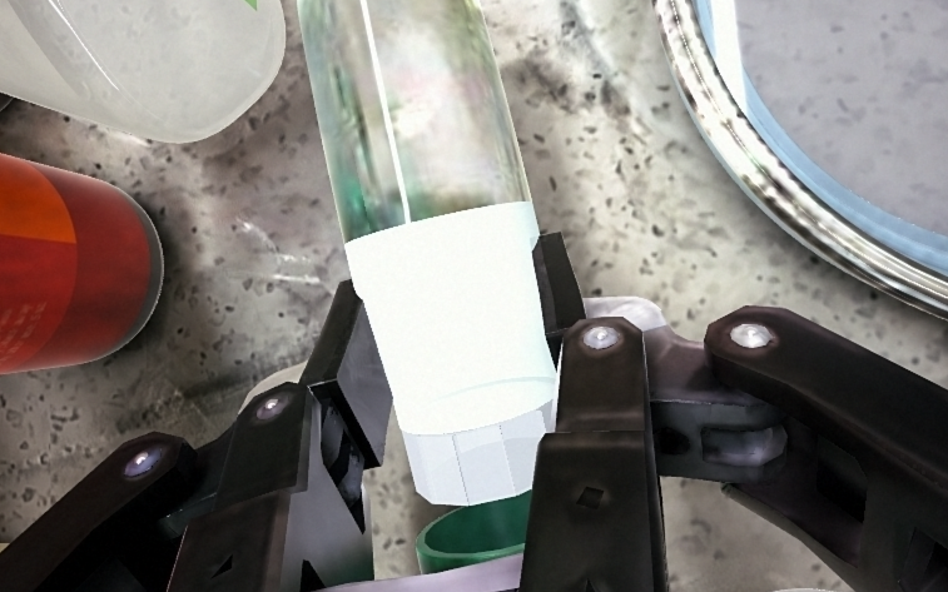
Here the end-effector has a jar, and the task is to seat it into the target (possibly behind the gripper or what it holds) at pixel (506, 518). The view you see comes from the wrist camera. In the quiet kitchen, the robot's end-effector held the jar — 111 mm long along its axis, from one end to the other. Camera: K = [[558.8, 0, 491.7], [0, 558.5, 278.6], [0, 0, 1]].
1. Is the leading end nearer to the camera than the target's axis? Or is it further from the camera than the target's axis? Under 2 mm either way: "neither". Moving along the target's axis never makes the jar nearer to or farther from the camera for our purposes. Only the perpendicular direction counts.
Nearer
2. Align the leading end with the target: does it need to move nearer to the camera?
No
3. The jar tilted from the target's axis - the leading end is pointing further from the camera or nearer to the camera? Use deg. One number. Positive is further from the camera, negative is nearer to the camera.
9
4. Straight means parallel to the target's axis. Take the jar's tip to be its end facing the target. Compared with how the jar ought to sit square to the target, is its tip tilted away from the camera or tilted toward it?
Away from the camera
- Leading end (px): [496, 465]
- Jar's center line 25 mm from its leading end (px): [470, 358]
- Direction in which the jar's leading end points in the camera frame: [0.23, 0.97, 0.04]
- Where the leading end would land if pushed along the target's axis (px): [509, 522]
